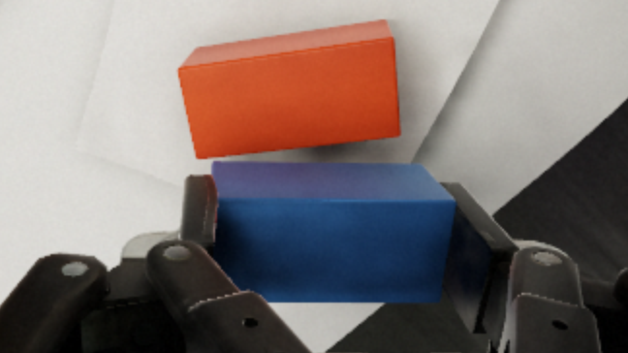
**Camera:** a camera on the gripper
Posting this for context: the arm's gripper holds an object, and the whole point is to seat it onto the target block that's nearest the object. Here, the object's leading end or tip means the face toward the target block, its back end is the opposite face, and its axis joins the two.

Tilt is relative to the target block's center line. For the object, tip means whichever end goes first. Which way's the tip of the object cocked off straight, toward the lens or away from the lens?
Away
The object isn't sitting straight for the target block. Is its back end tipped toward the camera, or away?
Toward
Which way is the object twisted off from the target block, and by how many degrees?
Clockwise, 11°
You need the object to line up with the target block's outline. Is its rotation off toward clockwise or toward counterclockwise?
It's off toward clockwise.
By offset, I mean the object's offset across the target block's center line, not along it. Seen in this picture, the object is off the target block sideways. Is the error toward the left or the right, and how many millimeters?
Toward the right, 10.5 mm
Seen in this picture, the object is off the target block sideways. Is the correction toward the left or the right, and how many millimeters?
Toward the left, 10.5 mm
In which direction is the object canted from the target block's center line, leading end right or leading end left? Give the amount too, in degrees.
Left, 9 degrees
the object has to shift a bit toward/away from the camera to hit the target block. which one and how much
toward, 27.7 mm
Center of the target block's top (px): (288, 103)
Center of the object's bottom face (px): (314, 208)
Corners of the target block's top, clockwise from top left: (174, 68), (395, 36), (402, 138), (195, 162)
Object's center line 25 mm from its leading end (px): (328, 247)
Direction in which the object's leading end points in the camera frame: [-0.03, -0.38, 0.92]
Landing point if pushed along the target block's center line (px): (314, 197)
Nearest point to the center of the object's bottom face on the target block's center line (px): (286, 111)
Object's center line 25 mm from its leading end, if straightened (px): (311, 253)
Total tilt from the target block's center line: 10 degrees
